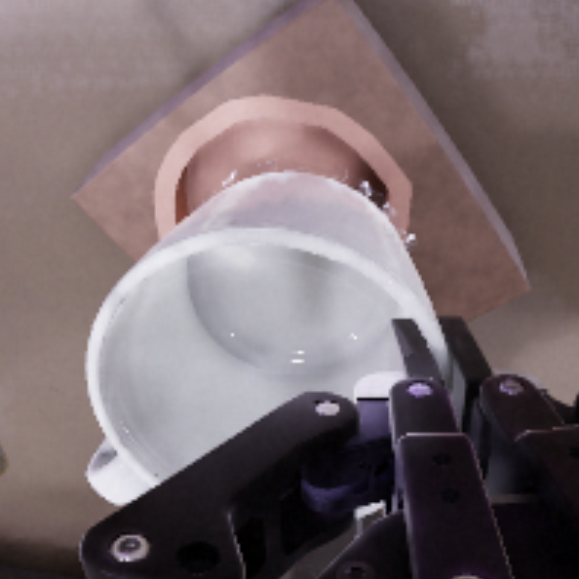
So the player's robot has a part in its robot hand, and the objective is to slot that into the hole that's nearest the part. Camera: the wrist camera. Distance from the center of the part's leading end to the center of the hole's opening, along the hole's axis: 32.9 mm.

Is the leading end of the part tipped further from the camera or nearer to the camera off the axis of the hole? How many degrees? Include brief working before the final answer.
If it were straight, the part would be seen about 34° from end-on
It's seen about 27° from end-on
Its back end leans 34 - 27 = 7° nearer to the camera, so its leading end points further from the camera
=> 7 degrees further
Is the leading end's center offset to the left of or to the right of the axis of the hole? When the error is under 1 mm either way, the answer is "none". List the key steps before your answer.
Leading end at (295, 276), hole at (280, 222)
Gap along the axis ≈ 32.9 mm
Pushed straight in, it lands at (302, 226)
Its miss has a component of 22.6 px to the right
Scale that way ≈ 2.71 px/mm
Offset = 22.6 / 2.71 = 8.3 mm
=> right
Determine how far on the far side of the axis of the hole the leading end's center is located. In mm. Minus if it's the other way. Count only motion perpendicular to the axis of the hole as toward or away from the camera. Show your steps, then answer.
Leading end at (295, 276), hole at (280, 222)
Gap along the axis ≈ 32.9 mm
Pushed straight in, it lands at (302, 226)
Its miss has a component of 0.6 px further from the camera
Scale that way ≈ 2.34 px/mm
Offset = 0.6 / 2.34 = 0.3 mm
=> +0.3
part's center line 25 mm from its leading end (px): (287, 313)
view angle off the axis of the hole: 30 degrees
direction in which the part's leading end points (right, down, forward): [0.08, -0.52, 0.85]
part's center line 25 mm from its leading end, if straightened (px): (288, 323)
